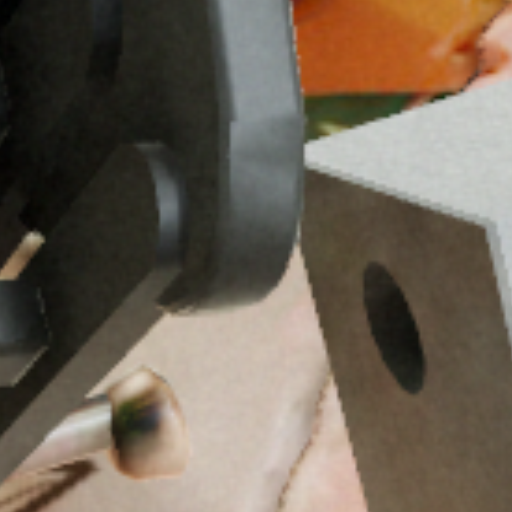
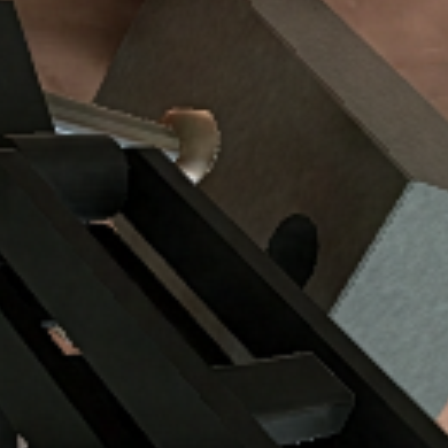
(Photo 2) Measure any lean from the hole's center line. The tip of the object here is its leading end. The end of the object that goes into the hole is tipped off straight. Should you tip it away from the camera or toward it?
toward
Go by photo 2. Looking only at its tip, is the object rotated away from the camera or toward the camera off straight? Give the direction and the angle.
Away from the camera, 2°
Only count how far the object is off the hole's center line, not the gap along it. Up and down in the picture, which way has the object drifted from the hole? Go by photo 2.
Up
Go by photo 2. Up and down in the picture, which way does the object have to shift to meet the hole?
Down
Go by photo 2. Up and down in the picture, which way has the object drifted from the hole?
Up
